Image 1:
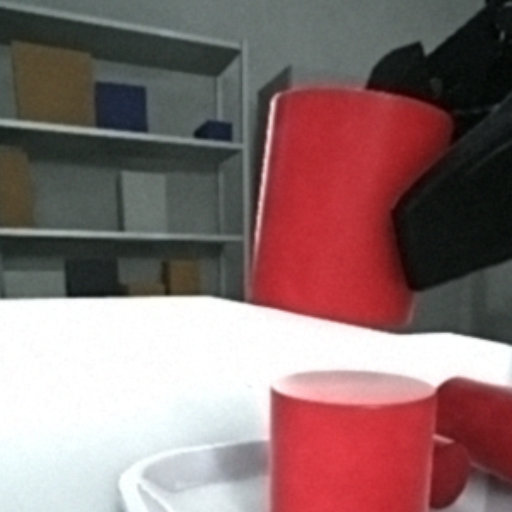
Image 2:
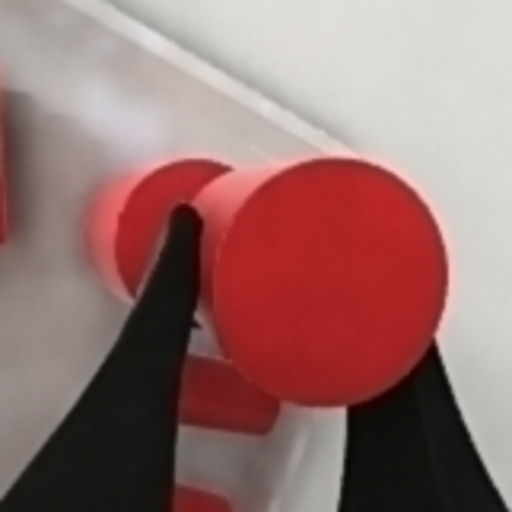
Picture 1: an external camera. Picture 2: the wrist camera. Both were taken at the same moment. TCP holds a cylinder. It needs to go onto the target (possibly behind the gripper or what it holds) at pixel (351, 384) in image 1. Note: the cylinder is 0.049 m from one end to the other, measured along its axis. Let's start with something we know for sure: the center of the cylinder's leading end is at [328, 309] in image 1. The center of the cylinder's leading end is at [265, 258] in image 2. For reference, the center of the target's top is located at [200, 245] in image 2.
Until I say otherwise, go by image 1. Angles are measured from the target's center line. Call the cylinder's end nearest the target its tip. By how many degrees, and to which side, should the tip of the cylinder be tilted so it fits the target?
8° to the right
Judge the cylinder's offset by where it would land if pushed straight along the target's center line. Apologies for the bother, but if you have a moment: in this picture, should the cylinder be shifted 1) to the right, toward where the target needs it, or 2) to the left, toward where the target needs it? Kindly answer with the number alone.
1
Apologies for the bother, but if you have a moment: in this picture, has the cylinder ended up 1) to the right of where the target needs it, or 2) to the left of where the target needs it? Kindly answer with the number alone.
2
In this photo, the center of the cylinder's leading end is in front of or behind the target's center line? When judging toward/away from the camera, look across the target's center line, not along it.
Behind
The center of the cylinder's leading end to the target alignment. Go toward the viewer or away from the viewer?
Toward
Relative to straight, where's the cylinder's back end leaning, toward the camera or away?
It's leaning toward the camera.
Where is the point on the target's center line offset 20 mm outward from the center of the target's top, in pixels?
[354, 309]
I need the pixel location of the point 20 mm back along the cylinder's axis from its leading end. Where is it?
[341, 234]
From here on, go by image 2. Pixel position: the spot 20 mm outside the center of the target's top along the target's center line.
[227, 249]
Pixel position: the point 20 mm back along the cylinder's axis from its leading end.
[289, 267]
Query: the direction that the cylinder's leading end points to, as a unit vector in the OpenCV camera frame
[-0.31, -0.16, 0.94]
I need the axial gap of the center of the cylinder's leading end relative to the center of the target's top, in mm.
20
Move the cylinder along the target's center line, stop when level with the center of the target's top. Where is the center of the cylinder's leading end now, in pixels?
[236, 253]
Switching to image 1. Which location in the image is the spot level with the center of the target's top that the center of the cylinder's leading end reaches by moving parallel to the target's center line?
[326, 377]
